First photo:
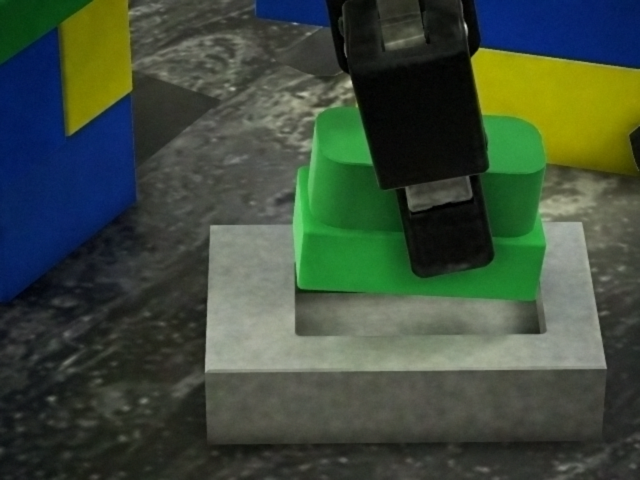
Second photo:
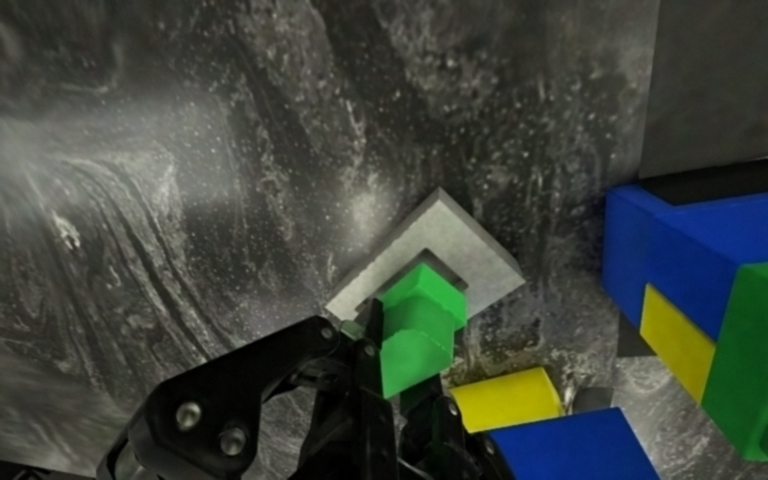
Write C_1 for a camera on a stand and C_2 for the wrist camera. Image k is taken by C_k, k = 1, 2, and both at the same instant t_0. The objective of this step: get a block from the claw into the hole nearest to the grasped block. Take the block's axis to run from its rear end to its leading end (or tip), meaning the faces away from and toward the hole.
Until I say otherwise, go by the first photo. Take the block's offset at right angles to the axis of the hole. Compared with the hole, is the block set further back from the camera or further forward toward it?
Further forward

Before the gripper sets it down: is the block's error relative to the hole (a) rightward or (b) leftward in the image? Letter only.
b

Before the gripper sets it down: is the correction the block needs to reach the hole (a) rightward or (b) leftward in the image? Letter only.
a

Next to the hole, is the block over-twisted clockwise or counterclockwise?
counterclockwise

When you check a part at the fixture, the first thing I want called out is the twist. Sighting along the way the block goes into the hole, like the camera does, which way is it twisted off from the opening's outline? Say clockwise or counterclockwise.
counterclockwise

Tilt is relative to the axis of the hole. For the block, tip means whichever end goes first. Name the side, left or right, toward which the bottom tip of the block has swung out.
left

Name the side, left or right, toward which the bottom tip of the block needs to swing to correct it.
right

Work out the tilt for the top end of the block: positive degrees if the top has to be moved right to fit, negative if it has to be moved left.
-6°
